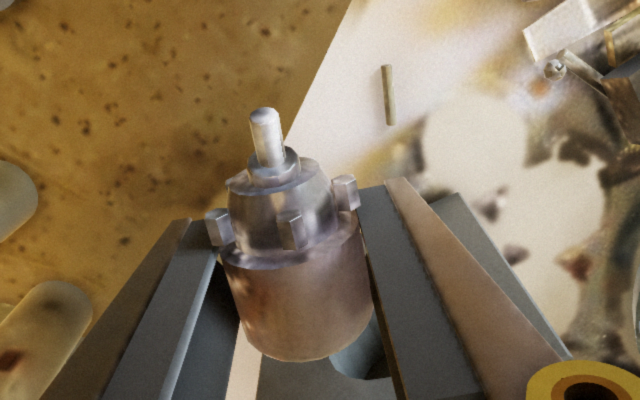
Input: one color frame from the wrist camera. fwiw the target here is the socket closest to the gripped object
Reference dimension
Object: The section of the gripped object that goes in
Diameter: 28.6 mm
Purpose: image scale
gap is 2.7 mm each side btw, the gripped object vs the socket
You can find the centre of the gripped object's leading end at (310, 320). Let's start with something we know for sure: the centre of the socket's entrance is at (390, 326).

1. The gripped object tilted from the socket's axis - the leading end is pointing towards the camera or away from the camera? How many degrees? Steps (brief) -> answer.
If it were straight, the gripped object would be seen about 59° from end-on
It's seen about 53° from end-on
Its tail end leans 59 - 53 = 6° towards the camera, so its leading end points away from the camera
Final answer: away, 6°
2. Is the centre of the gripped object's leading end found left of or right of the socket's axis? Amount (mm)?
left, 15.6 mm
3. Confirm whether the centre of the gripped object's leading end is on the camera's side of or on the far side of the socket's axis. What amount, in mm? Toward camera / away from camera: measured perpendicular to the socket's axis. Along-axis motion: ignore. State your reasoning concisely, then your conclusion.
Leading end at (310, 320), socket at (390, 326)
Gap along the axis ≈ 17.8 mm
Pushed straight in, it lands at (344, 378)
Its miss has a component of 22.3 px towards the camera
Scale that way ≈ 2.57 px/mm
Offset = 22.3 / 2.57 = 8.7 mm
Final answer: camera's side, 8.7 mm
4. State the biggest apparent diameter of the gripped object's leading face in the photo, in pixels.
126 px
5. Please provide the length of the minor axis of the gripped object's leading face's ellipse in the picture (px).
77 px
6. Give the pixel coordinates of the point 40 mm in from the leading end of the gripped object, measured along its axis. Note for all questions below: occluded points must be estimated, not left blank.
(268, 152)
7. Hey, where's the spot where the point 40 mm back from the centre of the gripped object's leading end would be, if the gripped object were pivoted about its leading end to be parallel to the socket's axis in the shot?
(220, 164)
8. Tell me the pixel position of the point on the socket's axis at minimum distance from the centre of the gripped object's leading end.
(361, 270)
